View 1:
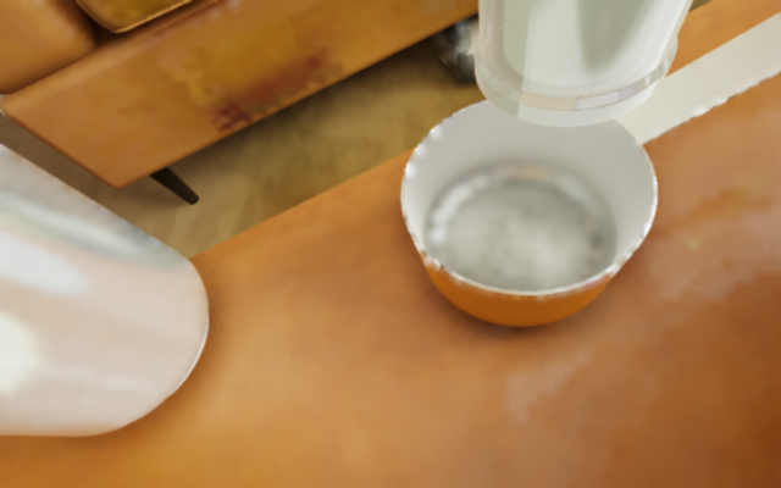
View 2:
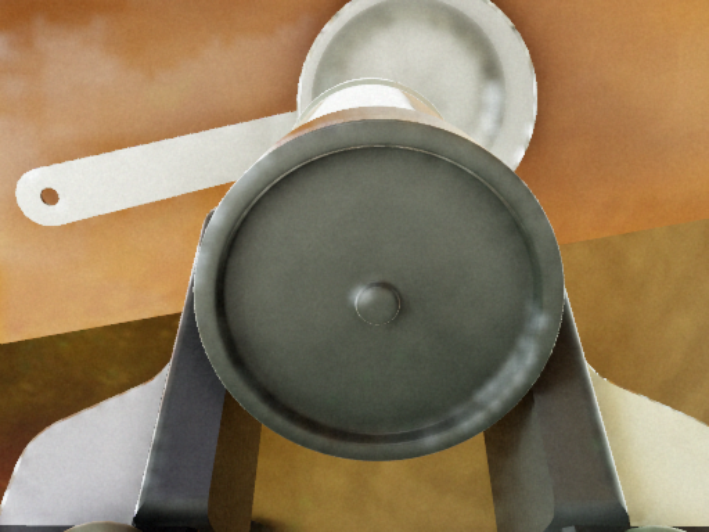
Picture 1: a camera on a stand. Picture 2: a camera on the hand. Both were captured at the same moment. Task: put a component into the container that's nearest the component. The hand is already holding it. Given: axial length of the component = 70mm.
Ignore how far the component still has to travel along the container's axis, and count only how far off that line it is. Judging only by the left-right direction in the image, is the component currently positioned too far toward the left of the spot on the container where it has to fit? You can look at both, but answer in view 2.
Yes

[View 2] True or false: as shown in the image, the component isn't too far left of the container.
False

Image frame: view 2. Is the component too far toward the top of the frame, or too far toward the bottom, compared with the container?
Too far toward the bottom

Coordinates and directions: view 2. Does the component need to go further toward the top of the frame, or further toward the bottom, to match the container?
Further toward the top

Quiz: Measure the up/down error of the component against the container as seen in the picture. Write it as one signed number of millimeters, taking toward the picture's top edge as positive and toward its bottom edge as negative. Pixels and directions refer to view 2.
-9 mm
